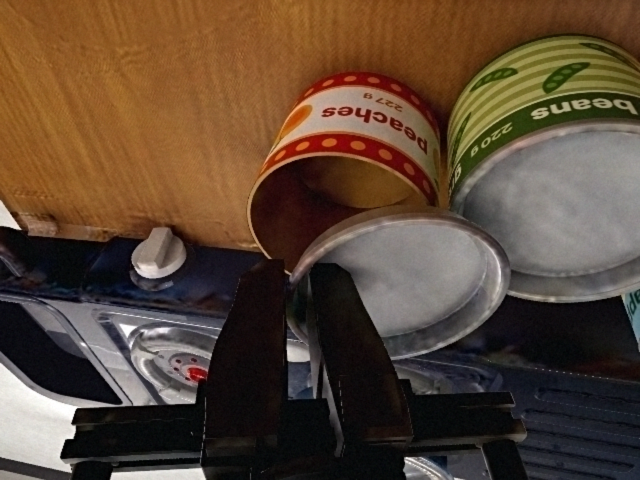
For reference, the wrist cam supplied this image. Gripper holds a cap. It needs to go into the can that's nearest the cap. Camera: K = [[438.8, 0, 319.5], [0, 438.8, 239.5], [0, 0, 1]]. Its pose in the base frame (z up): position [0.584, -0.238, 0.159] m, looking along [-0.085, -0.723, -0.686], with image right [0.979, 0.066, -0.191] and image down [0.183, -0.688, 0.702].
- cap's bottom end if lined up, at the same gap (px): (331, 268)
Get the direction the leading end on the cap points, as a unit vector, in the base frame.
[-0.28, -0.04, -0.96]
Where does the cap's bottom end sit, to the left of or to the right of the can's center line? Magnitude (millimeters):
18.4 mm right
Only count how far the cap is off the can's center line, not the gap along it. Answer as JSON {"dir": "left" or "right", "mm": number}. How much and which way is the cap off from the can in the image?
{"dir": "right", "mm": 18.4}
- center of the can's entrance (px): (340, 232)
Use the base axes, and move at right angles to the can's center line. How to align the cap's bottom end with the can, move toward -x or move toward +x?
-x
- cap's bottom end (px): (390, 278)
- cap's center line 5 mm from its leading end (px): (393, 291)
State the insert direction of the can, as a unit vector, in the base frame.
[0.00, 0.00, -1.00]
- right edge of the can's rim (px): (434, 248)
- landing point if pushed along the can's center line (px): (394, 242)
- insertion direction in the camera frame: [0.19, -0.70, 0.69]
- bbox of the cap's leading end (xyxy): [292, 203, 488, 333]
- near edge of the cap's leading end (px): (407, 203)
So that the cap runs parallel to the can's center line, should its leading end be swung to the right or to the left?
right
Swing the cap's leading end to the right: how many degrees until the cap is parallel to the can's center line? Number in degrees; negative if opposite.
16.0
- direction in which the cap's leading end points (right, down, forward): [-0.09, -0.70, 0.71]
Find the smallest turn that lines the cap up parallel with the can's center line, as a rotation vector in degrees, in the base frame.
[2, -16, 0]
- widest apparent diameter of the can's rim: 188 px
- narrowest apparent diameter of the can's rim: 132 px
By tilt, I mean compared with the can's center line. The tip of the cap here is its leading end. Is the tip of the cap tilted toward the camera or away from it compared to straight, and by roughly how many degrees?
Away from the camera, 1.9°
